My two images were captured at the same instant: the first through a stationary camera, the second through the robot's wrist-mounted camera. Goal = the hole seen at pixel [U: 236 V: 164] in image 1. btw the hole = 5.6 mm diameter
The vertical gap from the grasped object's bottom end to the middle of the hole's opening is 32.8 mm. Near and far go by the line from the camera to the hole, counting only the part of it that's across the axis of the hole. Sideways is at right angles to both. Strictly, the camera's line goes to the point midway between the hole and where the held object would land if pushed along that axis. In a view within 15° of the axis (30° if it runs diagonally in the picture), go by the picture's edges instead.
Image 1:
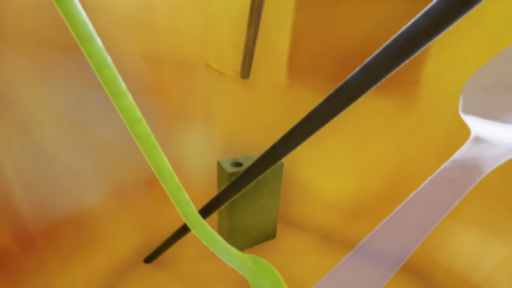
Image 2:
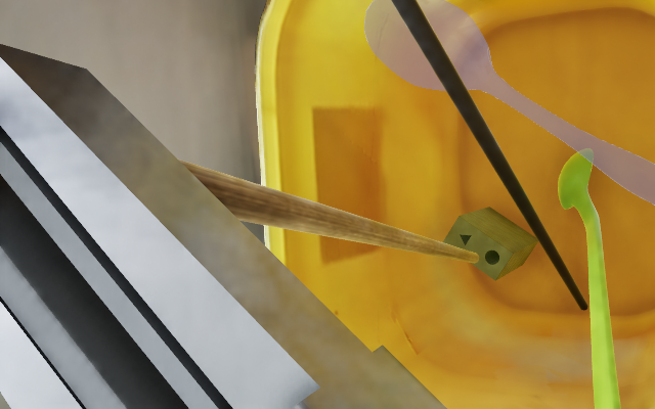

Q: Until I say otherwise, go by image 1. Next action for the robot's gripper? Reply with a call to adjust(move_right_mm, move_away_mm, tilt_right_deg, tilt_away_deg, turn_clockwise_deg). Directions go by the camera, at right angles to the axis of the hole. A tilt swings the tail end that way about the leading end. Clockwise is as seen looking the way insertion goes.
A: adjust(-1.8, 6.1, -8, 10, 0)
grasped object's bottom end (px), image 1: (243, 80)
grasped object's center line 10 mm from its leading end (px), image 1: (249, 46)
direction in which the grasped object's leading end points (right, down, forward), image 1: [-0.21, 0.87, 0.45]
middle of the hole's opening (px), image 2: (492, 257)
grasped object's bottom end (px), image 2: (475, 258)
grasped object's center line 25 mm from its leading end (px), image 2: (455, 253)
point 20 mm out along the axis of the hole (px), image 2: (475, 265)
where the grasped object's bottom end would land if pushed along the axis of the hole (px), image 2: (502, 245)
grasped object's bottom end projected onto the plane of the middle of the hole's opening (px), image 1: (240, 171)
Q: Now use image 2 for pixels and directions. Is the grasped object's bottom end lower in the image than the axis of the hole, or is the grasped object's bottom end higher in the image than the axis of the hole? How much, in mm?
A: 2.3 mm higher
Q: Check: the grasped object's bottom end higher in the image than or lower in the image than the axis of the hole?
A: higher
